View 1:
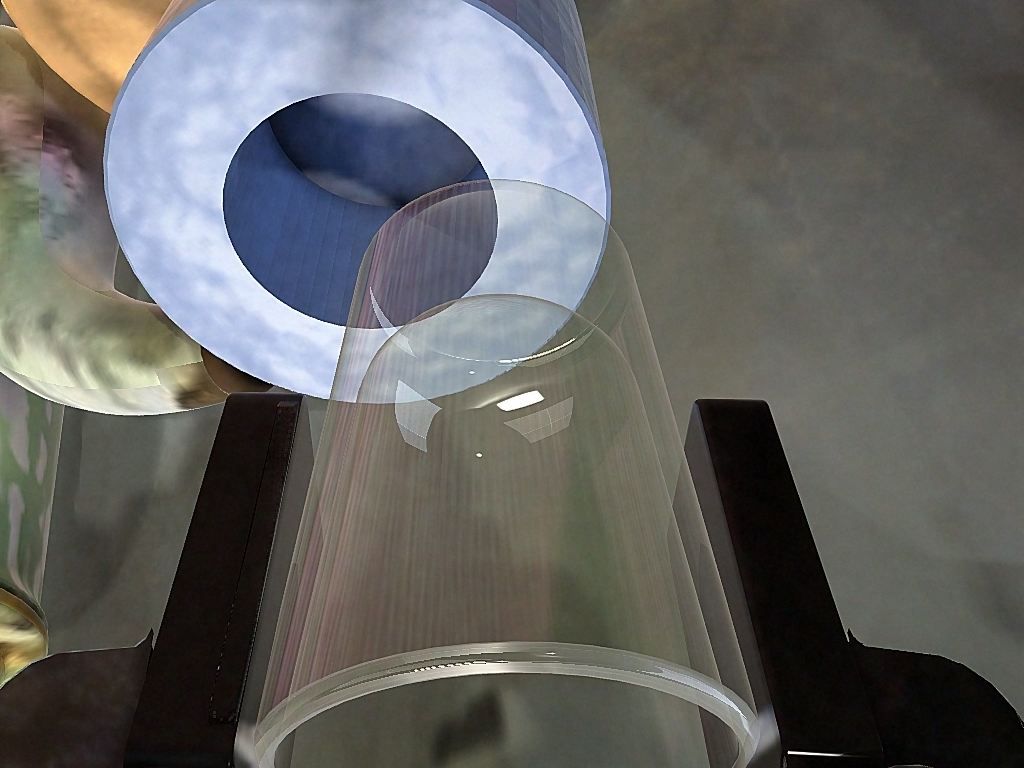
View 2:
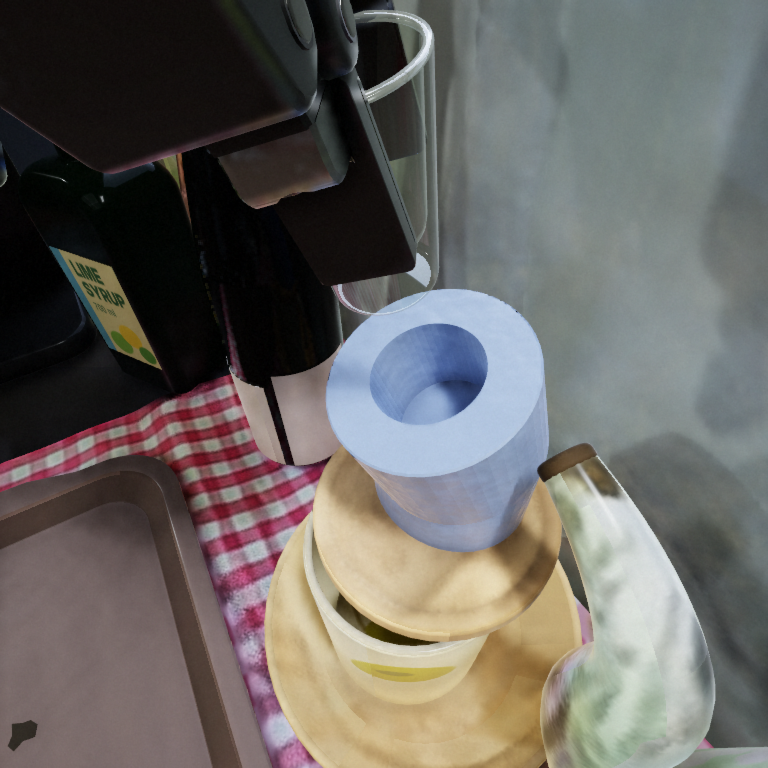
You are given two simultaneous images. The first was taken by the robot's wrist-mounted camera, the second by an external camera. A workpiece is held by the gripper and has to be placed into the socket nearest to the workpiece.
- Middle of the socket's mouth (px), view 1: [361, 221]
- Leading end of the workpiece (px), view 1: [495, 280]
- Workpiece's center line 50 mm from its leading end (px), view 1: [505, 703]
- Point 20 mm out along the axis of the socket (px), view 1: [346, 311]
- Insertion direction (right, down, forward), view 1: [-0.02, -0.65, 0.76]
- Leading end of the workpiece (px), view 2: [386, 278]
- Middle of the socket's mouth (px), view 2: [426, 370]
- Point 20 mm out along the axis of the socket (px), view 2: [408, 329]
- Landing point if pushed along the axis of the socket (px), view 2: [408, 328]
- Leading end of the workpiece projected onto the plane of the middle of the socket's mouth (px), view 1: [493, 178]
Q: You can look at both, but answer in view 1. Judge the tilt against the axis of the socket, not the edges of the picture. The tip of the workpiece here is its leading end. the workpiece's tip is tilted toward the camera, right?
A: yes
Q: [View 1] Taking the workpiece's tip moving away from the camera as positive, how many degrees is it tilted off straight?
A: -7°
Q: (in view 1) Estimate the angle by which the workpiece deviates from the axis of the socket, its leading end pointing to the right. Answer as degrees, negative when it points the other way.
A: -1
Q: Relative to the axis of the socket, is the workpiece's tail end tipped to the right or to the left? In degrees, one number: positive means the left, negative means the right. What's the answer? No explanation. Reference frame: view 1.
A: -1
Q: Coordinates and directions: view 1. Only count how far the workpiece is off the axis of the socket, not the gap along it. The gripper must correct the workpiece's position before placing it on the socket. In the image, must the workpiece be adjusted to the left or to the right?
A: To the left
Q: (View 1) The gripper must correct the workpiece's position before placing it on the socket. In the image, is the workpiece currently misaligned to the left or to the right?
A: To the right
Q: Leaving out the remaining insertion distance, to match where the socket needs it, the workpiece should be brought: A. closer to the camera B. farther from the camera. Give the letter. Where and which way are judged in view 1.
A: B
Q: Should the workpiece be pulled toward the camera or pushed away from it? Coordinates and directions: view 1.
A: pushed
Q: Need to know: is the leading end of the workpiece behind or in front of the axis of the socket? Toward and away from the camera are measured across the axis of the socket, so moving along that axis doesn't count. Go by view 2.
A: Behind
